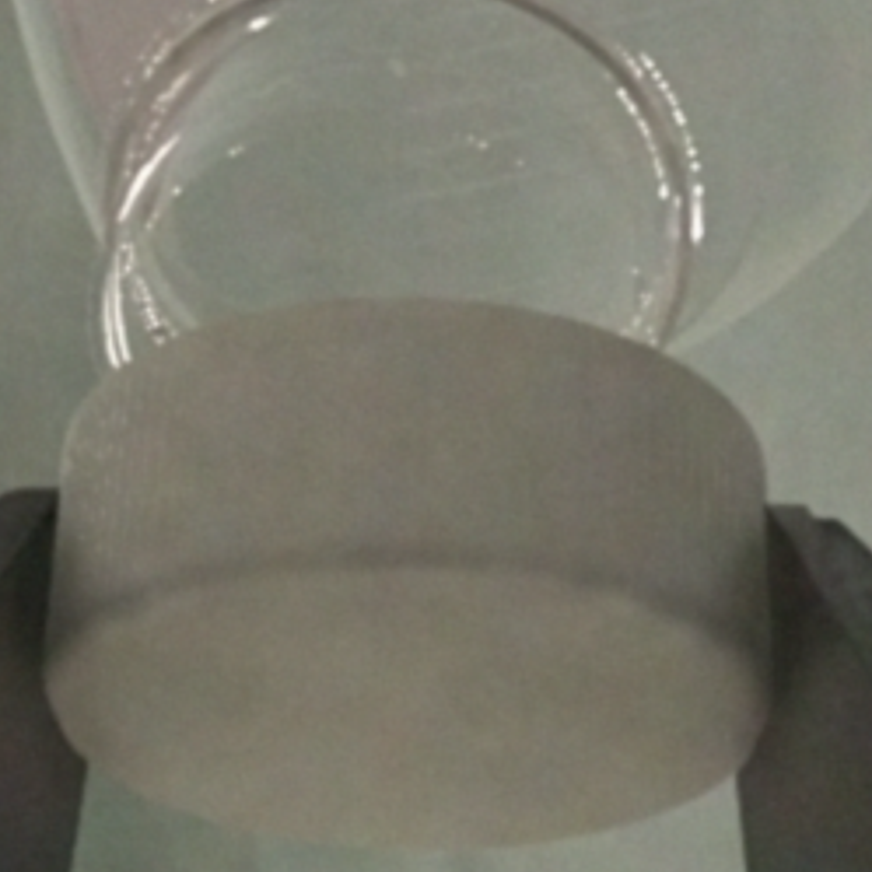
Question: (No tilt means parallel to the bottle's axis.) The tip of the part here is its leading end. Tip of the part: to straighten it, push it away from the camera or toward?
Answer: Away
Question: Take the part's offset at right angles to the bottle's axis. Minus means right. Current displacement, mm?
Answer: -4 mm
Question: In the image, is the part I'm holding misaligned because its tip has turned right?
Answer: No
